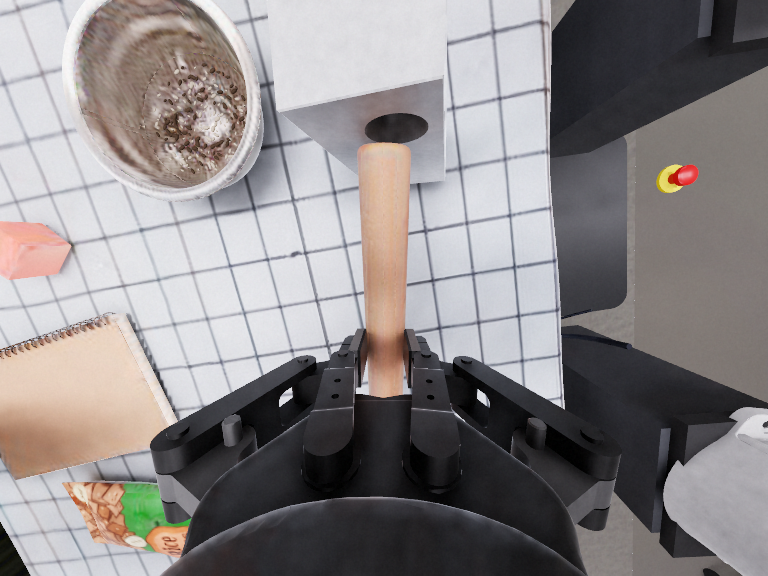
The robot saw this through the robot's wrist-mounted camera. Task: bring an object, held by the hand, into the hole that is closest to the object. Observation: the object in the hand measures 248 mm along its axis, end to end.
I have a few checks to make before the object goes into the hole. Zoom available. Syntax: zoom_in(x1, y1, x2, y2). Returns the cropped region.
zoom_in(240, 30, 540, 330)
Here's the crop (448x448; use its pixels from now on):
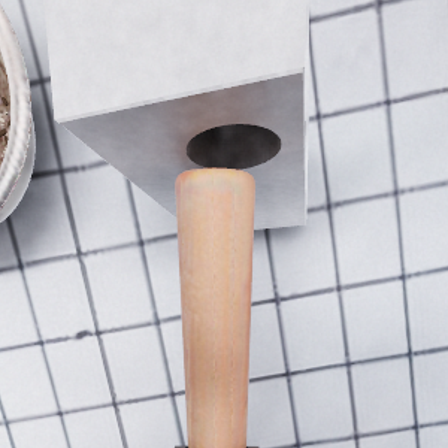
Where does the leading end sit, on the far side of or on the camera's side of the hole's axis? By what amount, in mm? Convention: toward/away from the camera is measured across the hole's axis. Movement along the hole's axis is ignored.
5 mm to the far side
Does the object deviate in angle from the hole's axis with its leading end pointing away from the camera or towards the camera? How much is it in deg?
13° towards
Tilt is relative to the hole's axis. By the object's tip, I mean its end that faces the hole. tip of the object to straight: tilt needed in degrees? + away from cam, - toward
+13°
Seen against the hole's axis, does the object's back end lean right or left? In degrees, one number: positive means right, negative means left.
-1
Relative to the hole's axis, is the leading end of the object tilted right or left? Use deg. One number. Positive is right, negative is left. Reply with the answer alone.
1
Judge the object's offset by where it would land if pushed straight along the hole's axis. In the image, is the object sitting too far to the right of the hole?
No
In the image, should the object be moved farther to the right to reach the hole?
Yes
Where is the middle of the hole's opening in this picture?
(233, 150)
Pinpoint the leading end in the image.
(214, 172)
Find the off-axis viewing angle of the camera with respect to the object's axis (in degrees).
81
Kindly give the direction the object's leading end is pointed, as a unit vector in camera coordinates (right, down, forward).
[-0.01, -0.92, -0.39]
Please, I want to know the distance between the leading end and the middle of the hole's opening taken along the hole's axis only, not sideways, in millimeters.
5
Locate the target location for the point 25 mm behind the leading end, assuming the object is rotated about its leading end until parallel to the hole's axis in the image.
(216, 251)
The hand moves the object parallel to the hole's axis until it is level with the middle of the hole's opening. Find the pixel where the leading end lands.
(214, 158)
